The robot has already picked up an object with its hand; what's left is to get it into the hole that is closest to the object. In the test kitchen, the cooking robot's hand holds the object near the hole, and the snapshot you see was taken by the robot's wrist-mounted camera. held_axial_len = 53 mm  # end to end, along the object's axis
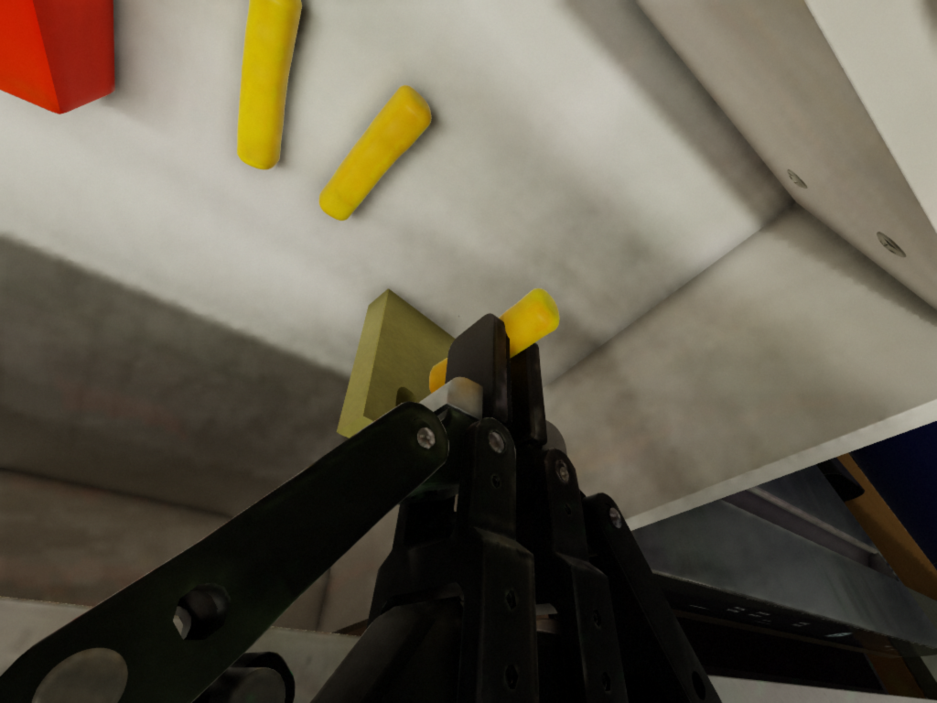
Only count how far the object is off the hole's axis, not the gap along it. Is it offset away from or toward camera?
Toward
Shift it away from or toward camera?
Away
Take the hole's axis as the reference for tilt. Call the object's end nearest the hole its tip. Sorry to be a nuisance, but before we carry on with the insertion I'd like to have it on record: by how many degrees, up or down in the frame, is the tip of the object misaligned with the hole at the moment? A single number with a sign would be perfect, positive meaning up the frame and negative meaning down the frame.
-3.3°
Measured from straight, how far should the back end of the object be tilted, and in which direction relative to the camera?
4.9°, away from the camera
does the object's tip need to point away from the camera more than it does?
no
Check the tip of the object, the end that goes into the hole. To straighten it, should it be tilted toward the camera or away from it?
Toward the camera
